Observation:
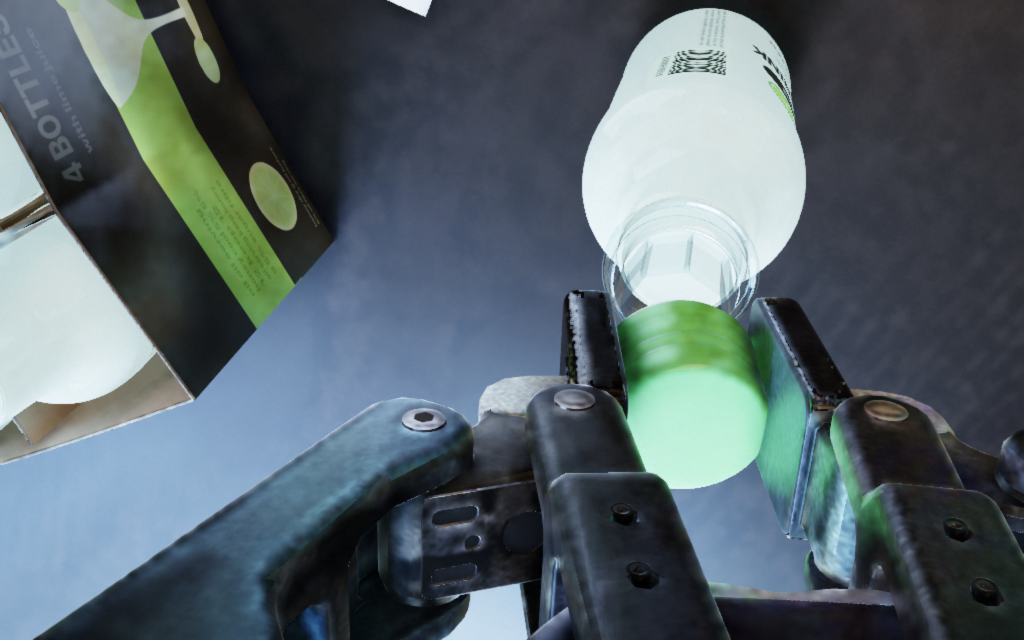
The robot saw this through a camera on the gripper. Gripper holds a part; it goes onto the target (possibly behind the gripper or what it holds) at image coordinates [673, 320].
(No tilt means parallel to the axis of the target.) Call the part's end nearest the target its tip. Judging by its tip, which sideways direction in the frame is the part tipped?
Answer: Left
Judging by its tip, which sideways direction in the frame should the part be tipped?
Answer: Right
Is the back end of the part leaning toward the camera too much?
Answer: No
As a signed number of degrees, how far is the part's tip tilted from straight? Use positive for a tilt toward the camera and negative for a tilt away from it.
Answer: +7°
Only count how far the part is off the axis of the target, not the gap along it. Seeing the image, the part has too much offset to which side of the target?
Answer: The right
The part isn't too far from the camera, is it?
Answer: Yes, it is.
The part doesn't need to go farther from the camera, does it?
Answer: No, it doesn't.
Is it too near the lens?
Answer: No
